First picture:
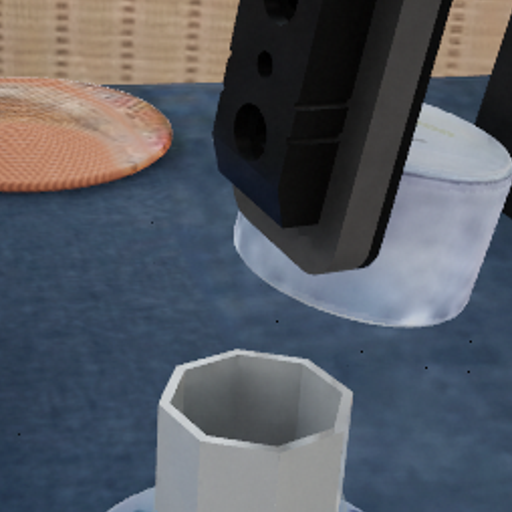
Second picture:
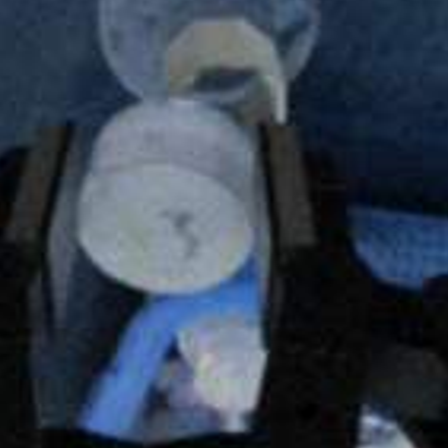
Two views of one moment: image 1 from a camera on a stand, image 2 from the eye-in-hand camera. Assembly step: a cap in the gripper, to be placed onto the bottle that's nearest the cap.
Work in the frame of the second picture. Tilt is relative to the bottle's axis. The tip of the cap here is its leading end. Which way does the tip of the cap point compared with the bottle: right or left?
Right

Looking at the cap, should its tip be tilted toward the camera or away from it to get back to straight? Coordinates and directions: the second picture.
toward

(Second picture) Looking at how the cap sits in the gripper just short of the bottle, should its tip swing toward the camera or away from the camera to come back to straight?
Its tip should swing 6° toward the camera.

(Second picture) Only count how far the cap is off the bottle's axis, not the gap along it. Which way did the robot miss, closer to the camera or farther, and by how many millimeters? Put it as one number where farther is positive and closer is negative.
-3 mm

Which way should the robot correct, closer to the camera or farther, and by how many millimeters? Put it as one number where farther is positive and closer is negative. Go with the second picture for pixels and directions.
+3 mm

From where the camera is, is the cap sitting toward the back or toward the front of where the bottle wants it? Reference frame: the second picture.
front

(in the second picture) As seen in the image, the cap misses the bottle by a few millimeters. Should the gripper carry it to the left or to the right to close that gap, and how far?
To the right, 12 mm
